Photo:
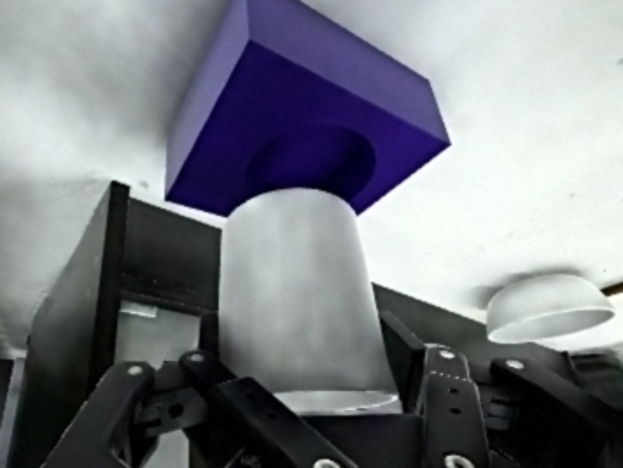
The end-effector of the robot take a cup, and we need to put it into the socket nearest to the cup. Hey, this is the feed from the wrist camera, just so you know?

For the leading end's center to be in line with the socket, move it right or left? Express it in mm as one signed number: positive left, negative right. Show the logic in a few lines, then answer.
Leading end at (287, 226), socket at (308, 177)
Gap along the axis ≈ 30.0 mm
Pushed straight in, it lands at (282, 177)
Its miss has a component of 25.8 px left
Scale that way ≈ 2.0 px/mm
Offset = 25.8 / 2.0 = 12.9 mm
=> -12.9
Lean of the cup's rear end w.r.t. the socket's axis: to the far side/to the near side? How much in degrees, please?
1 degree to the far side
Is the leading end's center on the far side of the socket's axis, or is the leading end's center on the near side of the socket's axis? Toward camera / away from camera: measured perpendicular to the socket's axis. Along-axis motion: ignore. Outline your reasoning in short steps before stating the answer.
Leading end at (287, 226), socket at (308, 177)
Gap along the axis ≈ 30.0 mm
Pushed straight in, it lands at (282, 177)
Its miss has a component of 4.9 px to the near side
Scale that way ≈ 1.33 px/mm
Offset = 4.9 / 1.33 = 3.7 mm
=> Near side
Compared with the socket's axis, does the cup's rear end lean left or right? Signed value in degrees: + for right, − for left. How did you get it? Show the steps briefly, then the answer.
Leading end at (287, 226)
50 mm back along its center line: (296, 326)
If it were straight, that would be at (298, 326)
The difference has a component of 2.4 px left
At about 2.37 px/mm, that's 2.4 / 2.37 = 1.0 mm
Its rear end leans asin(1.0 / 50) = 1° that way, so its leading end points right
=> -1
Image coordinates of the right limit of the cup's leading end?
(352, 217)
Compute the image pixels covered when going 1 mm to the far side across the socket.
1.3
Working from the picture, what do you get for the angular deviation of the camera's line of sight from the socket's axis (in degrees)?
50
